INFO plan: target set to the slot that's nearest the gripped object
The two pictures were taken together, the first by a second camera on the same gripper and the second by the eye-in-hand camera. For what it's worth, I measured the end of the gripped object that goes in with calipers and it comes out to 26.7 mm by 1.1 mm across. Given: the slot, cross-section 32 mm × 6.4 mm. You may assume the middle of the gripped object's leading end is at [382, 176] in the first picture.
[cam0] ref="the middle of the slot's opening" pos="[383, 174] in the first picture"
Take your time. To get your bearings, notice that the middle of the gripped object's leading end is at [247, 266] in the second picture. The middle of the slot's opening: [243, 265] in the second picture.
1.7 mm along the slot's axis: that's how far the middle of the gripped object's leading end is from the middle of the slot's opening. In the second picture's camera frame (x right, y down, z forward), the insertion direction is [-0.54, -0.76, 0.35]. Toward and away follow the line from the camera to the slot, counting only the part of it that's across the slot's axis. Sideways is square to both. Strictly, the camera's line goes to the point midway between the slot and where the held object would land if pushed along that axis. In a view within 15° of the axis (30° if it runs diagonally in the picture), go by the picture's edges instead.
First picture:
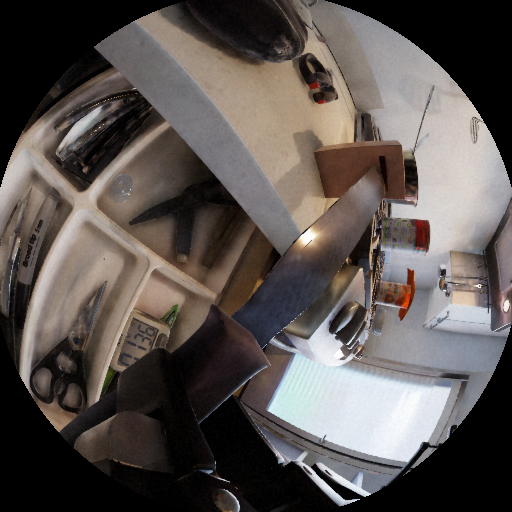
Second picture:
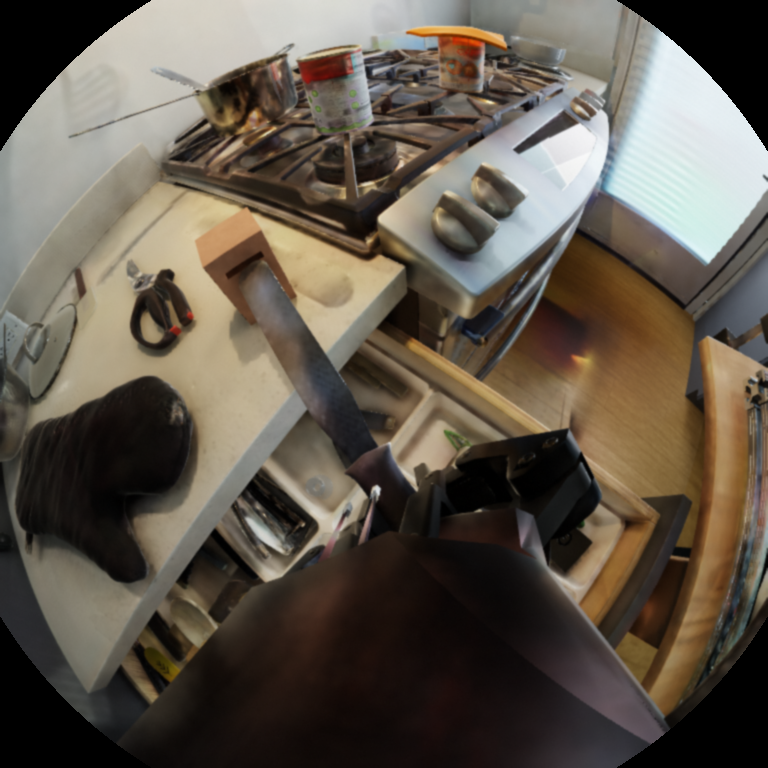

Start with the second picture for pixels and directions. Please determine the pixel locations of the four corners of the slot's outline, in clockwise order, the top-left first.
[223, 274], [261, 250], [264, 256], [227, 280]
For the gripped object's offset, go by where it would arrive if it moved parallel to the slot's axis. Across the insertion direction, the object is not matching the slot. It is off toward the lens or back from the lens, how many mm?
Back from the lens, 1.4 mm.
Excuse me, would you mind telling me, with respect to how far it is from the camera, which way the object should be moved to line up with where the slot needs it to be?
Nearer the camera
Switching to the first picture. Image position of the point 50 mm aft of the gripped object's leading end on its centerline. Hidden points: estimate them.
[366, 199]
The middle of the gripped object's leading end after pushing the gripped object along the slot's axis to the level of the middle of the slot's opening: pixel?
[382, 175]
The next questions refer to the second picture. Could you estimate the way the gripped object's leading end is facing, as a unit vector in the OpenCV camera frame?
[-0.57, -0.81, 0.15]
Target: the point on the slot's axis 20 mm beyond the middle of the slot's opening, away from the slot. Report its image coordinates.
[251, 280]
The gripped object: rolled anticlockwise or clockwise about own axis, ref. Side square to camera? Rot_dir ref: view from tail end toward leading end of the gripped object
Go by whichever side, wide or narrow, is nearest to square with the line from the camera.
anticlockwise
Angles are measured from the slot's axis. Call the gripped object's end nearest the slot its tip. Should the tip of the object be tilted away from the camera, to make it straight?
Yes
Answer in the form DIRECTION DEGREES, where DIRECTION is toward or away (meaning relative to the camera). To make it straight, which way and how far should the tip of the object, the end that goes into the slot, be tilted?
away 11
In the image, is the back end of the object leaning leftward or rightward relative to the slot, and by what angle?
Rightward, 3°
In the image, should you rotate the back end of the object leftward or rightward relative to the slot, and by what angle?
Leftward, 3°
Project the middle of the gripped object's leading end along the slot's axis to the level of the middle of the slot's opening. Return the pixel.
[246, 265]
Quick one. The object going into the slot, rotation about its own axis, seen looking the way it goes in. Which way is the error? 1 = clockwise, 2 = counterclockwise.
2
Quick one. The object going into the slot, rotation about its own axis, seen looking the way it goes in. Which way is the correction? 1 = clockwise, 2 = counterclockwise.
1
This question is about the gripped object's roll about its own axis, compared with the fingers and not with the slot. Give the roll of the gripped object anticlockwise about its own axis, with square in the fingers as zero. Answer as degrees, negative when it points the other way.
+5
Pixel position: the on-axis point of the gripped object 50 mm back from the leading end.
[277, 316]
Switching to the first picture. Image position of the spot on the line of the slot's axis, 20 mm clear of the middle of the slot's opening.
[383, 181]
